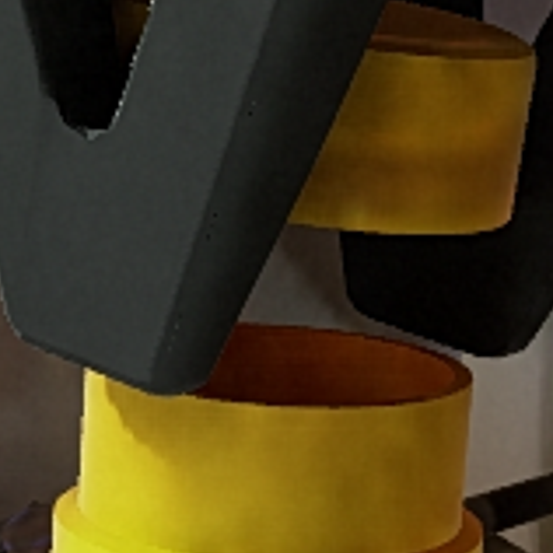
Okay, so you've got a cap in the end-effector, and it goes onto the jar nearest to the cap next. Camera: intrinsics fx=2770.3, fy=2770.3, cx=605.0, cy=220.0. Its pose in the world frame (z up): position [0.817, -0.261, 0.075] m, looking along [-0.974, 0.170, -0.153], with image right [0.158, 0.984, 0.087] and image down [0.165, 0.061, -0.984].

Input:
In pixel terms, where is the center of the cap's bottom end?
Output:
(290, 179)
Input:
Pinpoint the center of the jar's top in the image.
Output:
(282, 362)
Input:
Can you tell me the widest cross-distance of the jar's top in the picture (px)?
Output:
384 px
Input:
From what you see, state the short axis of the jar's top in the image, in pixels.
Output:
81 px
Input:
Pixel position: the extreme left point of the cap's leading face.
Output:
(66, 145)
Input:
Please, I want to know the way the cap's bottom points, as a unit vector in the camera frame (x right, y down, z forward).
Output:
[-0.17, 0.97, 0.17]
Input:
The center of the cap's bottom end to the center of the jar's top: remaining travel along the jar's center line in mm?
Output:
11.5 mm
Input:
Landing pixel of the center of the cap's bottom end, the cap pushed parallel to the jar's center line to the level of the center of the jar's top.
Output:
(278, 355)
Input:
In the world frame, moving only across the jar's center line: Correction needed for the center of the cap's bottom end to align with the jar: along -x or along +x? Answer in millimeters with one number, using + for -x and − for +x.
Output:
-2.1
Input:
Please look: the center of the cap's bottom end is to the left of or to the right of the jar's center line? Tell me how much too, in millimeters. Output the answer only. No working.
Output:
Left, 0.3 mm
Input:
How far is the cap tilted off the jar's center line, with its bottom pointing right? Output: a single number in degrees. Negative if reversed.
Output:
-5
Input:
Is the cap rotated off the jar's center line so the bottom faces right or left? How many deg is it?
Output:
Left, 5 degrees
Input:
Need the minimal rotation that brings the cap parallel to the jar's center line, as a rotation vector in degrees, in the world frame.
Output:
[5, -2, 0]
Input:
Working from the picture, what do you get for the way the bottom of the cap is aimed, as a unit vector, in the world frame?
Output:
[-0.03, -0.08, -1.00]
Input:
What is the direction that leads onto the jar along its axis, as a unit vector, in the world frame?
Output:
[0.00, 0.00, -1.00]
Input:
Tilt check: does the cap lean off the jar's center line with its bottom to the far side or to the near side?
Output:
Far side
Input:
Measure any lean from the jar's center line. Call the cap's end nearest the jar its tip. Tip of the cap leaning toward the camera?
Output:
No
